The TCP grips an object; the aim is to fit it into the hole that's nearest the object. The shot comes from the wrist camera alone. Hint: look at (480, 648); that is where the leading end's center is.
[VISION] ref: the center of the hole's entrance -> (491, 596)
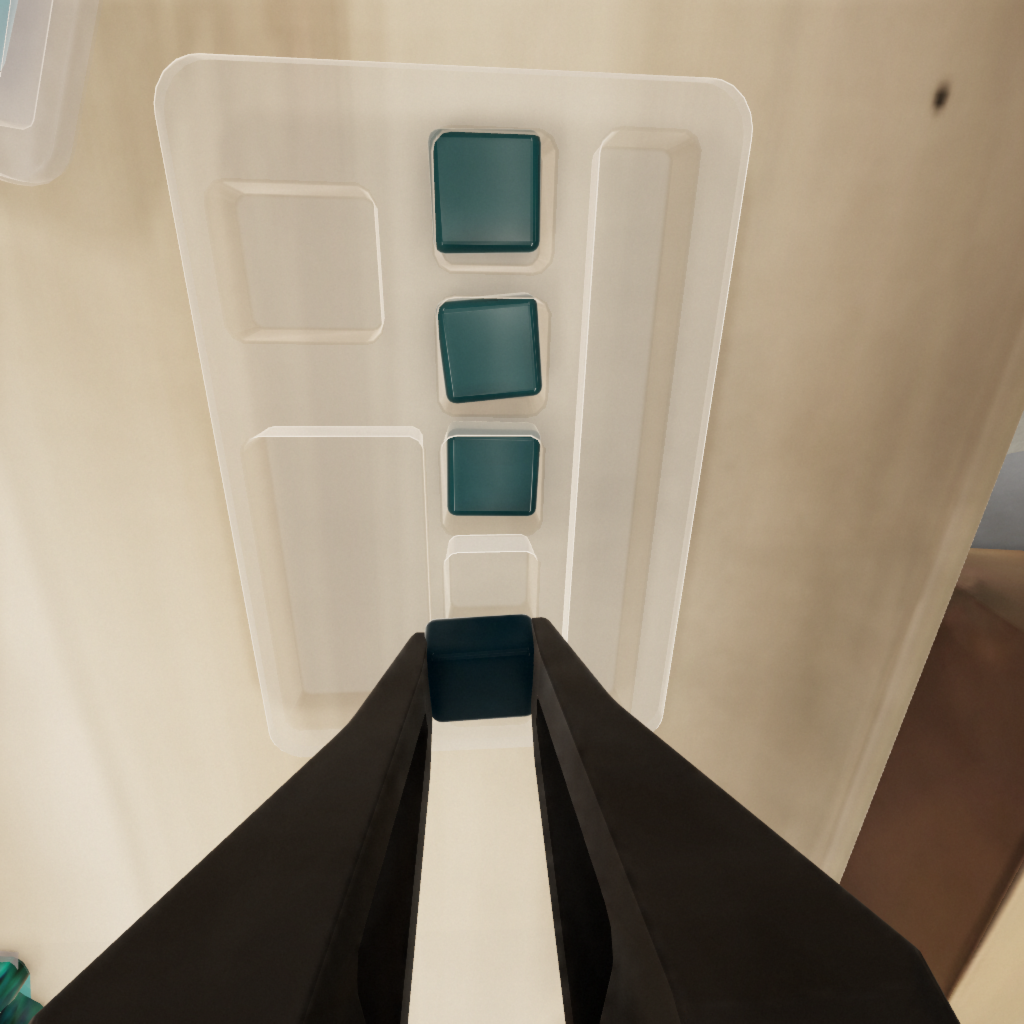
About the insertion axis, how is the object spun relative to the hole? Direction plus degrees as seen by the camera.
CCW 3°

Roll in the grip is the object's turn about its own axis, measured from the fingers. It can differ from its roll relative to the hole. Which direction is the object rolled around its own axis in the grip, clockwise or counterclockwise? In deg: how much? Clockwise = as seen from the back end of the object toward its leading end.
1° counterclockwise

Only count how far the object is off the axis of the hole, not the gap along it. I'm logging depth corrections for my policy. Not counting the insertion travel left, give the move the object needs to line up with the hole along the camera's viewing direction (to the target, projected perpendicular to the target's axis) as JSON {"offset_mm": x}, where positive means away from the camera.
{"offset_mm": 2.8}

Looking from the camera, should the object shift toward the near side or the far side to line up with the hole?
Far side

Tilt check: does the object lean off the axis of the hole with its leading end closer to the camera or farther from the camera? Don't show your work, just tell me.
Closer

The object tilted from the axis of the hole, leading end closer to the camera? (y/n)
Yes

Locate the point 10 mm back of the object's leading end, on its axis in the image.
(482, 690)

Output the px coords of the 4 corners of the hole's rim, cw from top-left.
(443, 553), (540, 552), (536, 636), (445, 638)

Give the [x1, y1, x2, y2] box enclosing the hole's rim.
[443, 552, 540, 638]

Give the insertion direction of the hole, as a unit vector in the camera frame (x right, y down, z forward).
[-0.08, -0.40, 0.91]

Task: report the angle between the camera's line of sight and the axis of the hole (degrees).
32

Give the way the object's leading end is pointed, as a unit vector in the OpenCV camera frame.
[-0.08, -0.57, 0.82]

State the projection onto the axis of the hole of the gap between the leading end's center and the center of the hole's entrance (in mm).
23.8

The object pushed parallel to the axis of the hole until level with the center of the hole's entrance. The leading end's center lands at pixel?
(477, 587)

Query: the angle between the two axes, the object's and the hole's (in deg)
11
